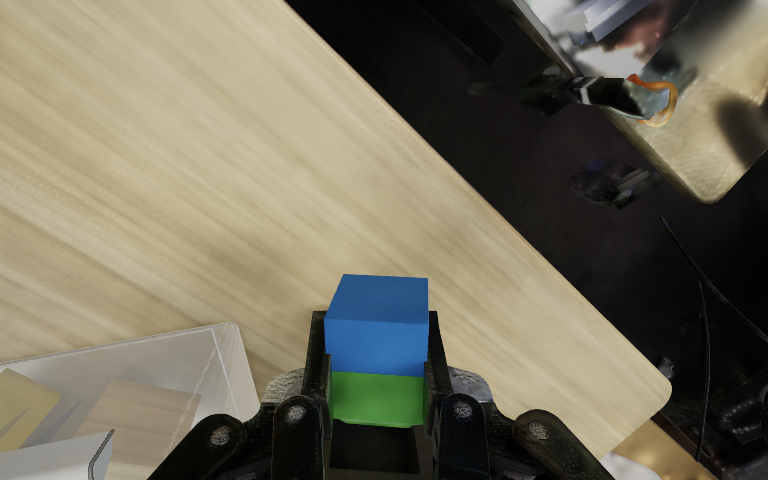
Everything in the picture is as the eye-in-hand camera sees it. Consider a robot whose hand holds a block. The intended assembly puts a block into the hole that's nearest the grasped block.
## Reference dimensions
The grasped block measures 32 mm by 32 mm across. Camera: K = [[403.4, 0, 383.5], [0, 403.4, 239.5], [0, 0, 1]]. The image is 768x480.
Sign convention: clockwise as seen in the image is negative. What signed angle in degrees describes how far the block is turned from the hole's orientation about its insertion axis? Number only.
-8

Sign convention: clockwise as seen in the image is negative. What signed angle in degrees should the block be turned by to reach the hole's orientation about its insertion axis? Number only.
8

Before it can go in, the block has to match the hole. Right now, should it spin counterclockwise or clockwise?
counterclockwise

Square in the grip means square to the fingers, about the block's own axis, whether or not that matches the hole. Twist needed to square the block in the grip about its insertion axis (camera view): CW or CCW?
CCW

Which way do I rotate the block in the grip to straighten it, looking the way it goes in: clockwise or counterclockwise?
counterclockwise

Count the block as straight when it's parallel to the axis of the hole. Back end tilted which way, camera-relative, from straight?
Toward the camera.

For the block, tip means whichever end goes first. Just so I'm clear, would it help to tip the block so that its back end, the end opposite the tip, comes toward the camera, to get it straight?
No

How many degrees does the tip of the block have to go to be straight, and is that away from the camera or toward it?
2°, toward the camera

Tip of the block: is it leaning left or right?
Right.

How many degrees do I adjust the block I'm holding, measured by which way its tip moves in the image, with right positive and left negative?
-8°
